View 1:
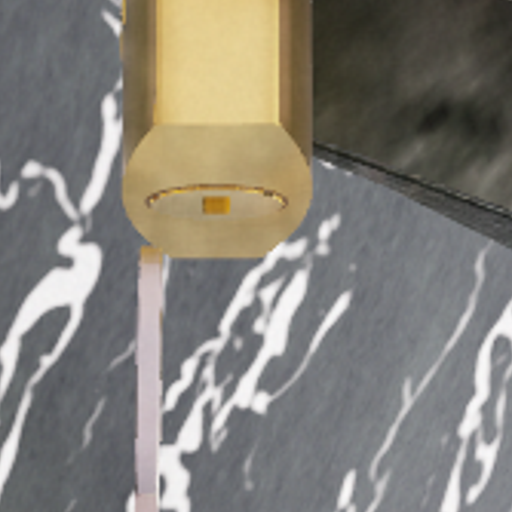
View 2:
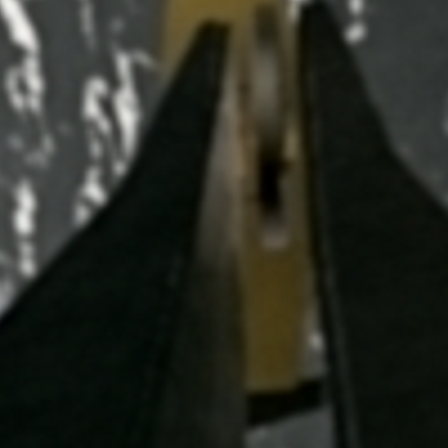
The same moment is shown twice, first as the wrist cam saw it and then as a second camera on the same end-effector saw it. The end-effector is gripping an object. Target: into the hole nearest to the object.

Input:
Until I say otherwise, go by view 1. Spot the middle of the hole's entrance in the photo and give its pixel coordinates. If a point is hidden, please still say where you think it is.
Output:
(216, 205)
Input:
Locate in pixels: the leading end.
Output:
(151, 248)
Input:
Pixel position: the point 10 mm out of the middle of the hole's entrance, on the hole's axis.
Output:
(216, 324)
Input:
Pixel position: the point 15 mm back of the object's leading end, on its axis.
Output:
(147, 427)
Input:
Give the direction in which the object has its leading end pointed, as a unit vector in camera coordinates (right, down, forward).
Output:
[0.02, -0.99, 0.15]
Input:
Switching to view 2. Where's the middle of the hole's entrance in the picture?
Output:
(235, 143)
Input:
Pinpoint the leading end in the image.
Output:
(285, 137)
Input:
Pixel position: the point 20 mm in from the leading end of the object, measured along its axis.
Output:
(277, 131)
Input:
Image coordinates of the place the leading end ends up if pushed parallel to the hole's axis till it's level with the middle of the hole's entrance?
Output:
(286, 139)
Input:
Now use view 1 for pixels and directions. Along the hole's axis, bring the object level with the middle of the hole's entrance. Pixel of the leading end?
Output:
(151, 205)
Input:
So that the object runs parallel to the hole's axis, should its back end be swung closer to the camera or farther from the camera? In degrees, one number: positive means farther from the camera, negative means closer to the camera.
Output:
1
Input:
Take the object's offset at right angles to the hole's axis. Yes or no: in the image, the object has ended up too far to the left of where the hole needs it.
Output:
Yes
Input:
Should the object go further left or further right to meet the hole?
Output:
right
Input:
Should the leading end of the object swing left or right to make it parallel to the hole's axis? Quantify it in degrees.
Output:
1° left
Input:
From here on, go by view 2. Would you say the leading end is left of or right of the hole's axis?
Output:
right
